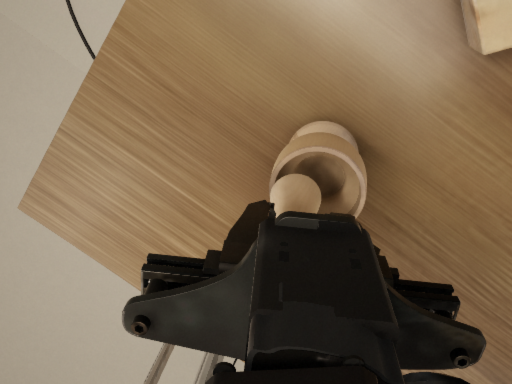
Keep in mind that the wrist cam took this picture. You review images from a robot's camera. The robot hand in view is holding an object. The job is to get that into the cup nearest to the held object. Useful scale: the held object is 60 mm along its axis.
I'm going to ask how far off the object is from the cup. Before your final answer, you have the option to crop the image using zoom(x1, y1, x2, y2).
zoom(150, 80, 390, 320)
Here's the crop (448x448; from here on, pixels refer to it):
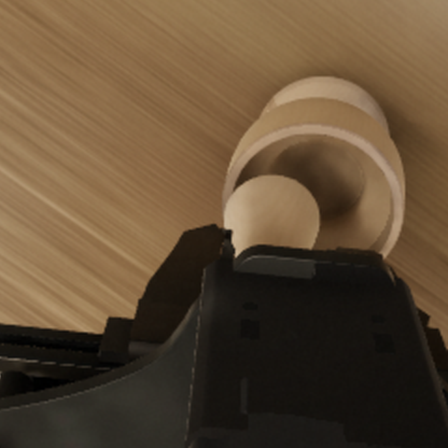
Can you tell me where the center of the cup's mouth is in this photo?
[311, 210]
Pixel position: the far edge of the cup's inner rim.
[297, 280]
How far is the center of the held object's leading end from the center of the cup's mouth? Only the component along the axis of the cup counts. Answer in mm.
3.6 mm
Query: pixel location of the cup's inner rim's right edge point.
[392, 225]
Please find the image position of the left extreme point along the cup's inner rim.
[231, 196]
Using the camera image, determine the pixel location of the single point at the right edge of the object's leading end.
[319, 227]
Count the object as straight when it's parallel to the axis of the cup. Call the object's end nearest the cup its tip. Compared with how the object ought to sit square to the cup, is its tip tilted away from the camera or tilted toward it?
Away from the camera
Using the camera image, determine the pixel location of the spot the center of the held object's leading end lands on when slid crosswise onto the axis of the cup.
[310, 215]
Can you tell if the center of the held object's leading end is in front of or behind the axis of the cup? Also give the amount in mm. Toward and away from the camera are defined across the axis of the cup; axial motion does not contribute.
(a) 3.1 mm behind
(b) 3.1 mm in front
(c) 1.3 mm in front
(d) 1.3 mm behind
a
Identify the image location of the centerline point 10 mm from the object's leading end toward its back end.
[271, 234]
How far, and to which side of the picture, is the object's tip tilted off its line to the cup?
5.0° to the left
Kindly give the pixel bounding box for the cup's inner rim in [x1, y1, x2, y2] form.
[231, 134, 393, 281]
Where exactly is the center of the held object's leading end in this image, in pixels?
[271, 219]
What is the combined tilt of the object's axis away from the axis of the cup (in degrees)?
6.2
